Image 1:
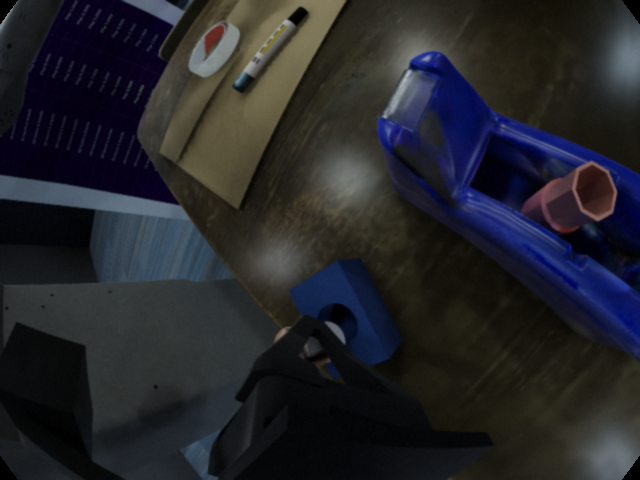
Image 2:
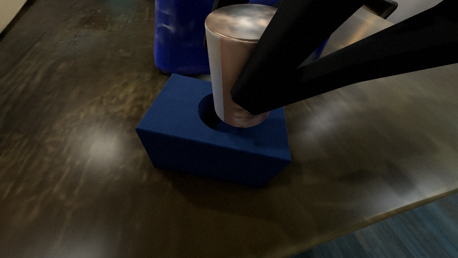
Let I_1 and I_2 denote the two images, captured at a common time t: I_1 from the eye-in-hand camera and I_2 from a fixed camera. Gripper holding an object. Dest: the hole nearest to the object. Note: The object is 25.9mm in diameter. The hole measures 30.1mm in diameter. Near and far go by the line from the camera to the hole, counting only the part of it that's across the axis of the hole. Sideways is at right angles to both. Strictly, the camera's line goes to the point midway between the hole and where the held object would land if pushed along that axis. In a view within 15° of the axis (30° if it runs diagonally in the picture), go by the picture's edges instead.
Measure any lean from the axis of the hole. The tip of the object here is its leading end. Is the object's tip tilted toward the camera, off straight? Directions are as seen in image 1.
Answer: Yes.

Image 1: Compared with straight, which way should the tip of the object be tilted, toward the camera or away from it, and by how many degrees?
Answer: Away from the camera, 3.4°

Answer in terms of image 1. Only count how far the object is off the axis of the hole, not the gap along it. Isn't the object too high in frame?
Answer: No

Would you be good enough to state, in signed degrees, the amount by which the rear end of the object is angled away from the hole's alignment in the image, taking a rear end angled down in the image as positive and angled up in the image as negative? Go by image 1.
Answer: -10.0°

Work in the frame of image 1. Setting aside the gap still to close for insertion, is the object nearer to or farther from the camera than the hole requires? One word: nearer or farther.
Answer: farther

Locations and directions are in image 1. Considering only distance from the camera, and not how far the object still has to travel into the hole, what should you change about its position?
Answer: Move it closer to the camera
